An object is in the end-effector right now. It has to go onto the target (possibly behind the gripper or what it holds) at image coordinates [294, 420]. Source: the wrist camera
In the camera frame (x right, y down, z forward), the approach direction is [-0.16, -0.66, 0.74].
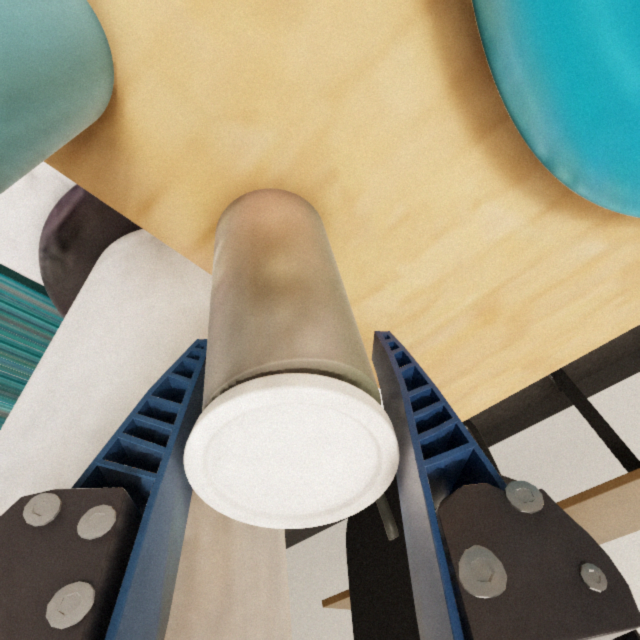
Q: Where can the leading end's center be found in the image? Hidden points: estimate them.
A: [293, 449]

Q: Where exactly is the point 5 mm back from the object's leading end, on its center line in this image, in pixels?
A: [293, 470]

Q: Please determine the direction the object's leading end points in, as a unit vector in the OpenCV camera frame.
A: [-0.04, -0.52, 0.85]

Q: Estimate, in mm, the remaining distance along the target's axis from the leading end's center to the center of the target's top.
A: 6 mm

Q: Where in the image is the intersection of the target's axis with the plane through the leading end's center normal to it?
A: [297, 443]

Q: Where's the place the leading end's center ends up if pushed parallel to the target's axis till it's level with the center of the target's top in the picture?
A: [291, 426]

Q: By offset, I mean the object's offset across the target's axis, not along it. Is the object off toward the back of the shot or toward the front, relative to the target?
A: Toward the back

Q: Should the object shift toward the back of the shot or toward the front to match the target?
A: Toward the front

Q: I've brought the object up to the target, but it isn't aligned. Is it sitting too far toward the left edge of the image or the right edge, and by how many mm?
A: The left edge, 1 mm

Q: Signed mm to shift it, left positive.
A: -1 mm

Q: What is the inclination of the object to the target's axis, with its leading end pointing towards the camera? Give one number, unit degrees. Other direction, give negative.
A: -10

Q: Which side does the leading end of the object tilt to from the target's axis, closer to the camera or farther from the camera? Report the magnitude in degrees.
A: Farther, 10°
